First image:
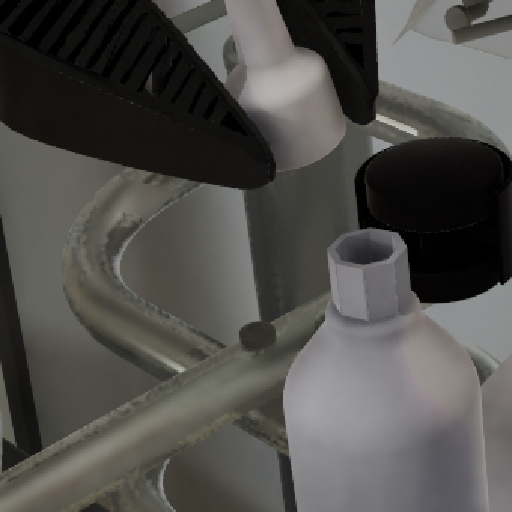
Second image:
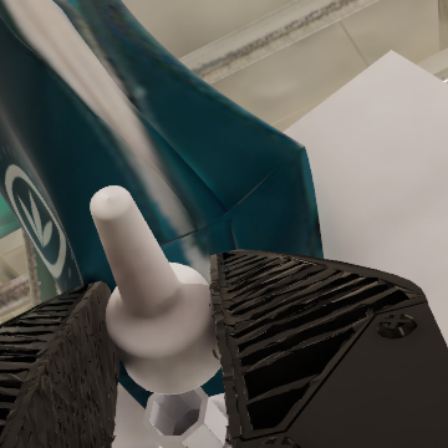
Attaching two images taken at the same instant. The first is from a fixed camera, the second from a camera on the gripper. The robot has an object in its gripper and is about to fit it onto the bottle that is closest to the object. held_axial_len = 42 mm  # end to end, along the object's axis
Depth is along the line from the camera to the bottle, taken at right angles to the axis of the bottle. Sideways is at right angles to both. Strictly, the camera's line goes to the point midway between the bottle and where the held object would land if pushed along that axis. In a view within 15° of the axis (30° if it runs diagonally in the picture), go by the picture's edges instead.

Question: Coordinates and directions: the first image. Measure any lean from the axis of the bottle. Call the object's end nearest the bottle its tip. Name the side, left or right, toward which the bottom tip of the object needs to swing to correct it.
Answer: left
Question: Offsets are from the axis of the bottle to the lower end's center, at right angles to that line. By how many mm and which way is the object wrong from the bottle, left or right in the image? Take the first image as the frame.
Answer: 11 mm left
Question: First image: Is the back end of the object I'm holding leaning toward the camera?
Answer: Yes.
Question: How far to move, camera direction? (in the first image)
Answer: 3 mm away from the camera.
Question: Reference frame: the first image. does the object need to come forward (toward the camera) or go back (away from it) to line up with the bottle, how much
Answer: back, 3 mm
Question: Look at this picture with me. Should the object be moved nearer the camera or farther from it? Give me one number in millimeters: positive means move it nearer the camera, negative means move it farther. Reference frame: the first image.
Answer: -3 mm
